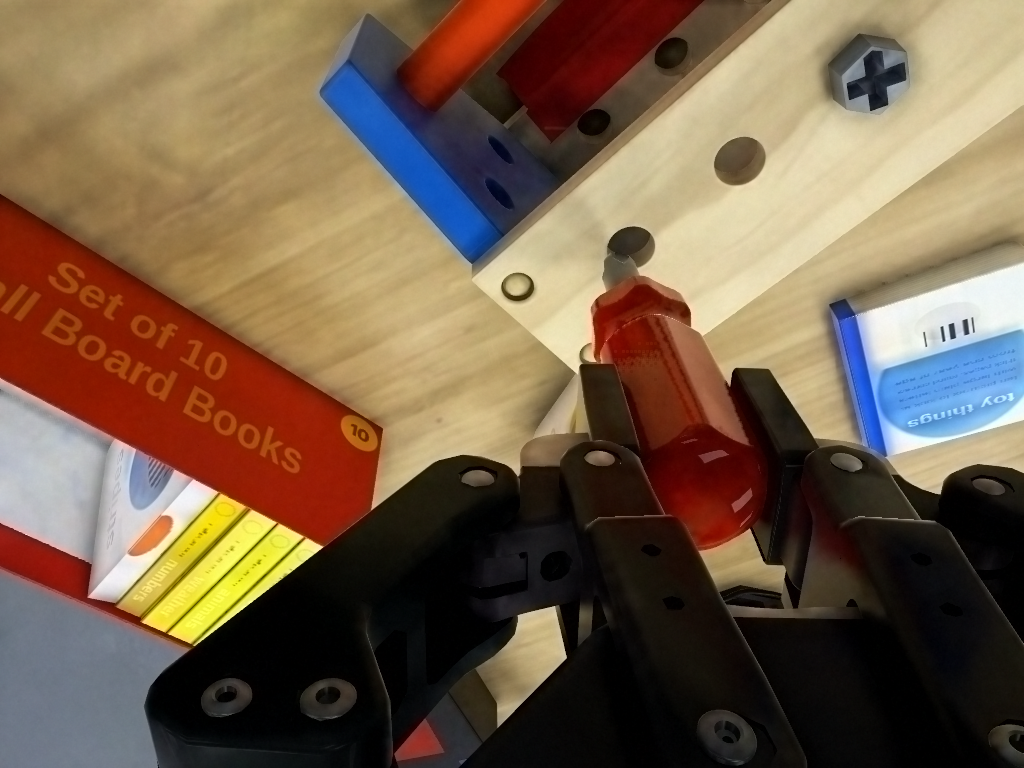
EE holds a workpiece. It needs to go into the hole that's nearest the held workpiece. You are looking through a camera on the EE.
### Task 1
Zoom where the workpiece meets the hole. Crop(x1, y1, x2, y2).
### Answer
crop(520, 180, 680, 340)
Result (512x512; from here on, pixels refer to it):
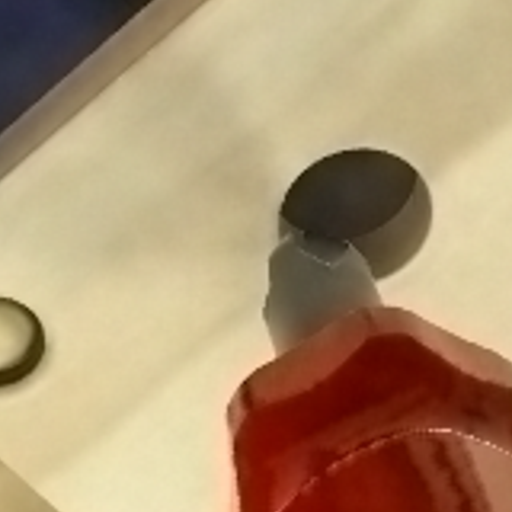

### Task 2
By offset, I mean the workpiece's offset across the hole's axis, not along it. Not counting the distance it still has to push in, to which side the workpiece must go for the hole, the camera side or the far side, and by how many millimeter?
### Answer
To the far side, 2.0 mm.

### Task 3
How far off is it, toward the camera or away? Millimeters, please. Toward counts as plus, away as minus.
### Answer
+2.0 mm

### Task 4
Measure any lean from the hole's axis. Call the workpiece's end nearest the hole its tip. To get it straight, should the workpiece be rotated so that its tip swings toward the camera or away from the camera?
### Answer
Toward the camera

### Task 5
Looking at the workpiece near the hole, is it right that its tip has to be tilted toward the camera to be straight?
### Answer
Yes

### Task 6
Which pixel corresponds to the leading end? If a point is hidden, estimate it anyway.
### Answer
[300, 249]

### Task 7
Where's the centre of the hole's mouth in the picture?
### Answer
[355, 218]

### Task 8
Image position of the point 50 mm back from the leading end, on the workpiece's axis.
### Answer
[371, 445]

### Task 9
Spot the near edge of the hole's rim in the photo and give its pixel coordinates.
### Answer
[339, 153]

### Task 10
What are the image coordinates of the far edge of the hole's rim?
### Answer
[371, 282]

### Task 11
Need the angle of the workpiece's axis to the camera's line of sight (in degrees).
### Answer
19 degrees

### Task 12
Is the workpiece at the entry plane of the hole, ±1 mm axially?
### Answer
No

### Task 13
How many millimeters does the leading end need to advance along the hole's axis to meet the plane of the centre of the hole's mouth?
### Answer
6.3 mm

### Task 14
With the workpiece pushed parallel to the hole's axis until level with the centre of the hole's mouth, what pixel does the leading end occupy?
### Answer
[293, 217]

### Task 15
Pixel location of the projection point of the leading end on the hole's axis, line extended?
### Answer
[364, 250]
